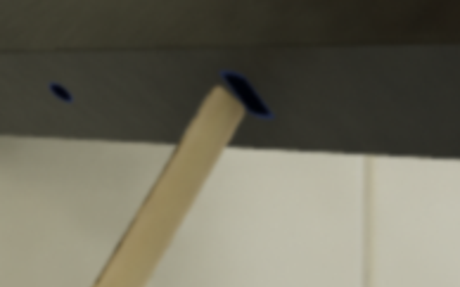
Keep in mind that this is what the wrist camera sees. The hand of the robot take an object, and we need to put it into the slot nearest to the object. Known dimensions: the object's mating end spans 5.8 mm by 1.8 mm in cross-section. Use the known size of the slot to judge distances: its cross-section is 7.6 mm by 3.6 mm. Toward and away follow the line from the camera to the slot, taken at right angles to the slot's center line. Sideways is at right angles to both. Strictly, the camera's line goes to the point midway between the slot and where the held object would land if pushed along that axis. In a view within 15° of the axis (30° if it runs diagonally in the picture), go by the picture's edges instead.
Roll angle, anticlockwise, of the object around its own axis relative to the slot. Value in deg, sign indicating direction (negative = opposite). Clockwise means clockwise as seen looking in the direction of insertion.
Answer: 20
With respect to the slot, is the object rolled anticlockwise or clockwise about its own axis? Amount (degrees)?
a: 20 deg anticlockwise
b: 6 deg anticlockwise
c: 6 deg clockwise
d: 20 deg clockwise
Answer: a
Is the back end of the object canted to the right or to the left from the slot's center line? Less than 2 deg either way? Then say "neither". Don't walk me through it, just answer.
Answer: Right
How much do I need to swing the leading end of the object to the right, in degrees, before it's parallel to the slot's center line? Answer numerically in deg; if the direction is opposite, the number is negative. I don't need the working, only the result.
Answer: 3
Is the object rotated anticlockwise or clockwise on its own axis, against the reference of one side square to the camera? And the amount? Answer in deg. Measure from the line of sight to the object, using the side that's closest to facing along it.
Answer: 16 deg clockwise
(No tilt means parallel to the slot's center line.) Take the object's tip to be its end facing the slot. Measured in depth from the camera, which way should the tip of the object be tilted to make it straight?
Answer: Toward the camera
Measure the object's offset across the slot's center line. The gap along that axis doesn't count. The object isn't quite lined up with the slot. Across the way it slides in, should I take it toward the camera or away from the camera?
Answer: away
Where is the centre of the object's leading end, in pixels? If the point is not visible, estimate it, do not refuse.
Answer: [229, 97]
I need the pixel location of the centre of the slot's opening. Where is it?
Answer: [246, 95]
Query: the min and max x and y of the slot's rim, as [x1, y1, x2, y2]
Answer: [224, 74, 269, 115]
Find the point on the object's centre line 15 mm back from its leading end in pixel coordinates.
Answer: [174, 186]
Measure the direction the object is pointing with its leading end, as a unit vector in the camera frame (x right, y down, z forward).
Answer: [0.39, -0.71, 0.58]
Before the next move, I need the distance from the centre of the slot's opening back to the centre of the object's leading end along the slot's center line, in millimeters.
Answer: 2.6
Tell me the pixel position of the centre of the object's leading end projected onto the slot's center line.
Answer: [236, 109]
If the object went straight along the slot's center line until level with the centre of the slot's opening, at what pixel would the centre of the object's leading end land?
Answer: [240, 83]
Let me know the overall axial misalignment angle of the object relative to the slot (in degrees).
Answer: 6
